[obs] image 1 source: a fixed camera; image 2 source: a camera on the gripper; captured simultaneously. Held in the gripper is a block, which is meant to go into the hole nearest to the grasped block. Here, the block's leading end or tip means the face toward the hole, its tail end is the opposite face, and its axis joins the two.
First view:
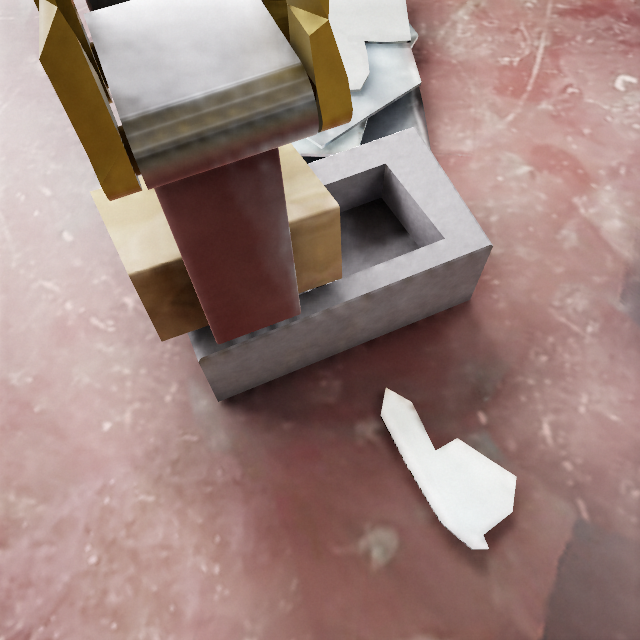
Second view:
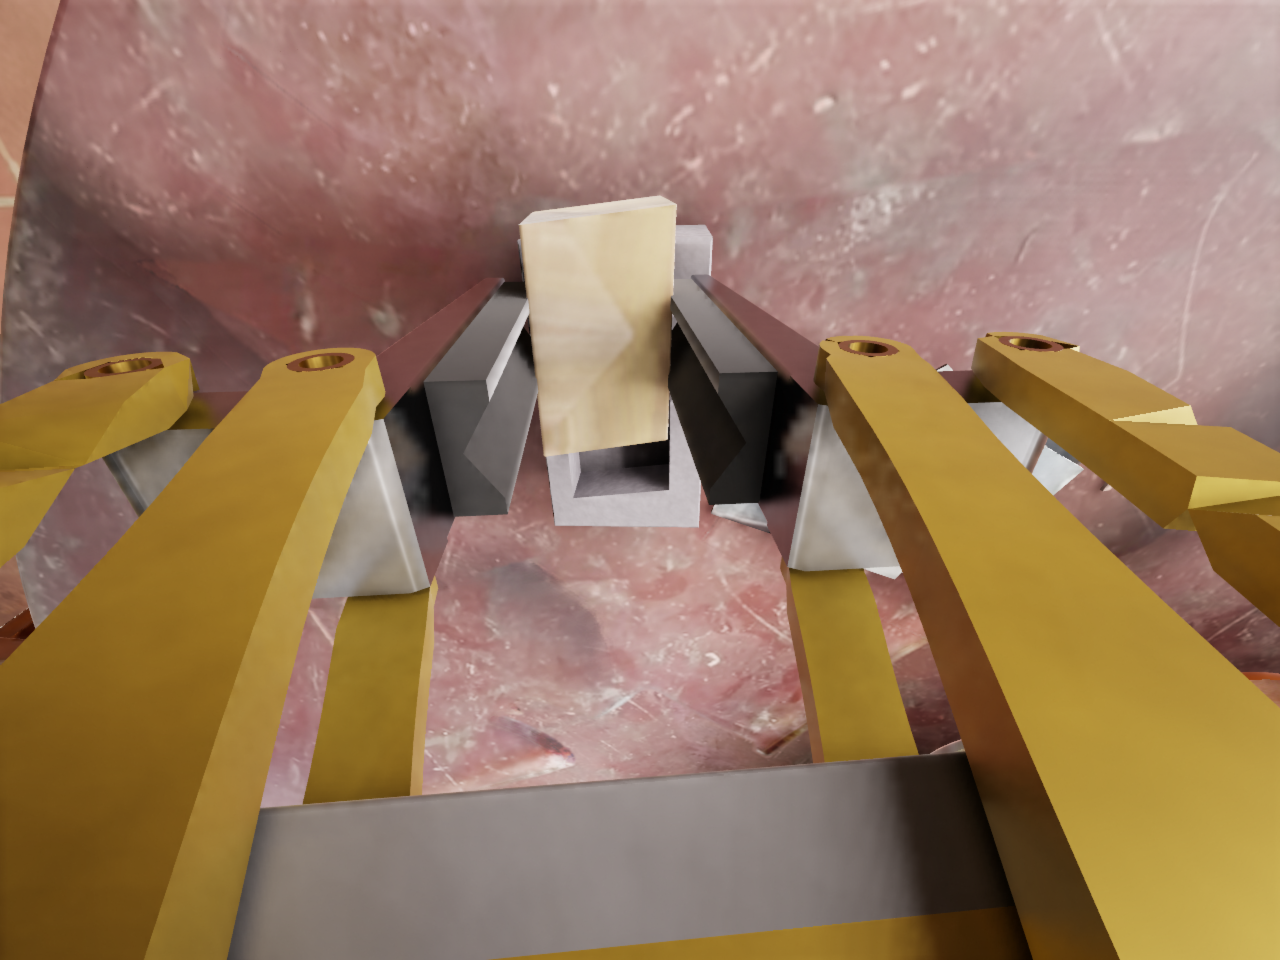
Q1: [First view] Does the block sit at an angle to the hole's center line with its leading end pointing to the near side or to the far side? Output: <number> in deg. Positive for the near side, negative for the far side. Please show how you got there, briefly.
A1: Leading end at [231, 271]
10 mm back along its center line: [225, 247]
If it were straight, that would be at [226, 251]
The difference has a component of 4.3 px to the far side
At about 3.23 px/mm, that's 4.3 / 3.23 = 1.3 mm
Its tail end leans asin(1.3 / 10) = 7° that way, so its leading end points to the near side
=> 7
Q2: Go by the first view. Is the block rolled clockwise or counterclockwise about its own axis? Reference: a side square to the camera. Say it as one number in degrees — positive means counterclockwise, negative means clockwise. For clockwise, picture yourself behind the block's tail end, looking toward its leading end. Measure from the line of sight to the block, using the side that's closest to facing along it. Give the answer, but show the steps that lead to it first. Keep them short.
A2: Across its leading end, its midline runs from [136, 303] to [321, 240]
Square to the camera, that would run from [135, 296] to [324, 246]
So it's rolled about 5° counterclockwise
=> 5
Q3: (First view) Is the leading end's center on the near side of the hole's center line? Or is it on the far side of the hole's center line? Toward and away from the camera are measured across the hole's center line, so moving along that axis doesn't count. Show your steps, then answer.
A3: The first view: leading end at [231, 271], hole at [335, 229]
The second view: leading end at [600, 312], hole at [617, 421]
Let g be the gap along the axis, d the offset away from the first view's camera, and s the offset to the right in the first view
s ≈ -30.3 mm
In the first view it looks -11.8 mm out along the axis: 0.56 g + 0.82 d + 0.12 s = -11.8
In the second view it looks -10.2 mm across the axis (right is positive): 1.0 d - 0.05 s = -10.2
Solving: g = 2.6 mm, d = -11.7 mm
=> near side
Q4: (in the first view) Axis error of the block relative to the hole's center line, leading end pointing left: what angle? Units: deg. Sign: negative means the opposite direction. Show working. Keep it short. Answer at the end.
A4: Leading end at [231, 271]
10 mm back along its center line: [225, 247]
If it were straight, that would be at [226, 251]
The difference has a component of 0.8 px left
At about 3.85 px/mm, that's 0.8 / 3.85 = 0.2 mm
Its tail end leans asin(0.2 / 10) = 1° that way, so its leading end points right
=> -1
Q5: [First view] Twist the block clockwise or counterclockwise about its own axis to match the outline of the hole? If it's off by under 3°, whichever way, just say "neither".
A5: neither
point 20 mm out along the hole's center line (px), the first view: [335, 185]
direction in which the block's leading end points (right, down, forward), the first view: [0.05, 0.55, 0.83]
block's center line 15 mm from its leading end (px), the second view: [601, 328]
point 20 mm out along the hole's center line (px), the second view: [610, 453]
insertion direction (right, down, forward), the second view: [0.05, -0.52, 0.85]
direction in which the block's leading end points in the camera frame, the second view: [-0.08, -0.53, 0.85]
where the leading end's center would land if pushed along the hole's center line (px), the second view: [601, 309]
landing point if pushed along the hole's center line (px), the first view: [232, 276]
